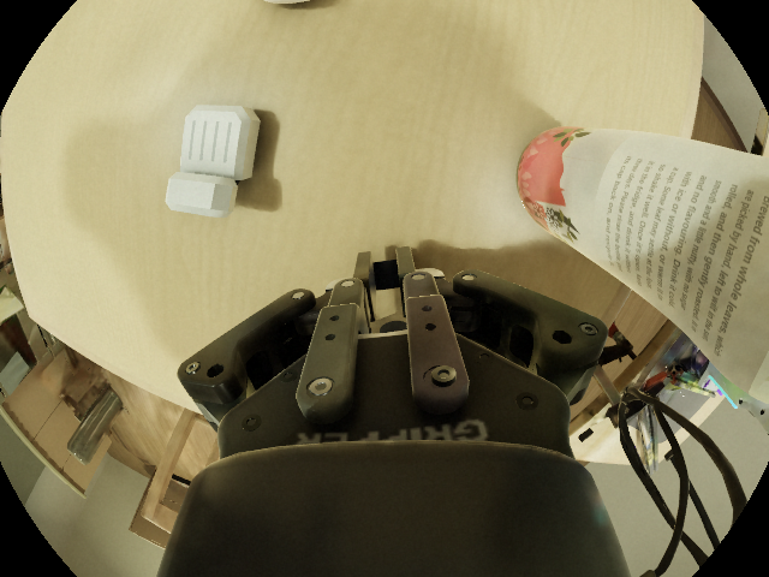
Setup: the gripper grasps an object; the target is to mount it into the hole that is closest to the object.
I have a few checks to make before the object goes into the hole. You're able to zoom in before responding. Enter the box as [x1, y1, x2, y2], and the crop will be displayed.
[340, 230, 470, 360]
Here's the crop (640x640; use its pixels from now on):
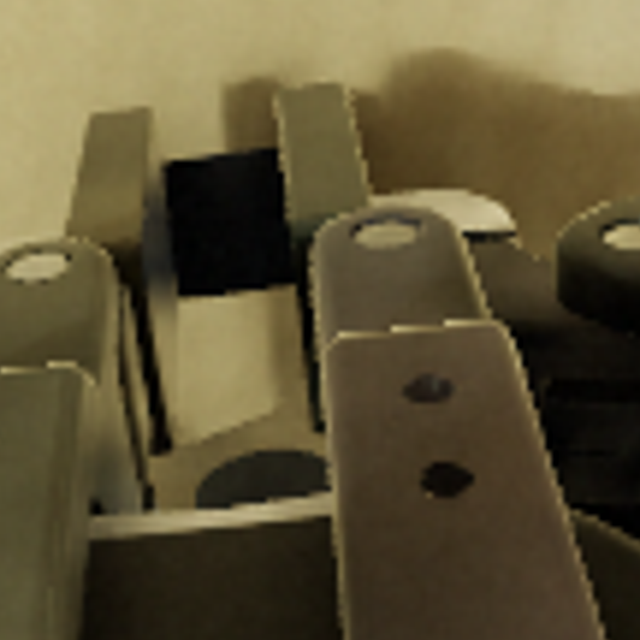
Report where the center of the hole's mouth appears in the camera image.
(269, 491)
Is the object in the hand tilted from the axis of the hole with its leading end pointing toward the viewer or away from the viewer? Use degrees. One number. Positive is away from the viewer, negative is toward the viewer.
-24.7
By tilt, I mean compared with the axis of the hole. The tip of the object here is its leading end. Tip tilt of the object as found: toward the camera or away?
As found, the tip is tilted 24.7° toward the camera.
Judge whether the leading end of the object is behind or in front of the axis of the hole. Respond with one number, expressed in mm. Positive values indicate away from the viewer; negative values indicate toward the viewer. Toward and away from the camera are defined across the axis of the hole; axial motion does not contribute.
7
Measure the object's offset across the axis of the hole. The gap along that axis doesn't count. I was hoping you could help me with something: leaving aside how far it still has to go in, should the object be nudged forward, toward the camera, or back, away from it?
forward
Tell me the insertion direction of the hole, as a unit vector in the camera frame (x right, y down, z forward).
[0.13, 0.88, 0.47]
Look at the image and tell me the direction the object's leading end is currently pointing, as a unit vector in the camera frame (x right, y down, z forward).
[0.14, 0.99, 0.05]
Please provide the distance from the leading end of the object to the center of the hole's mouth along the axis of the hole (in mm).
22 mm
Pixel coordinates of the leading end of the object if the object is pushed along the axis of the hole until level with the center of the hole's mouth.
(266, 455)
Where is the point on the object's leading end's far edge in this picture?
(243, 285)
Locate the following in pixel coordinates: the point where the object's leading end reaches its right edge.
(315, 279)
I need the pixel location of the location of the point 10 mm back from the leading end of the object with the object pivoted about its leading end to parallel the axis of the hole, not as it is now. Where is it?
(232, 206)
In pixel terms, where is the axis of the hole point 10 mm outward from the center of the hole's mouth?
(258, 417)
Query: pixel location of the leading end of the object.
(243, 289)
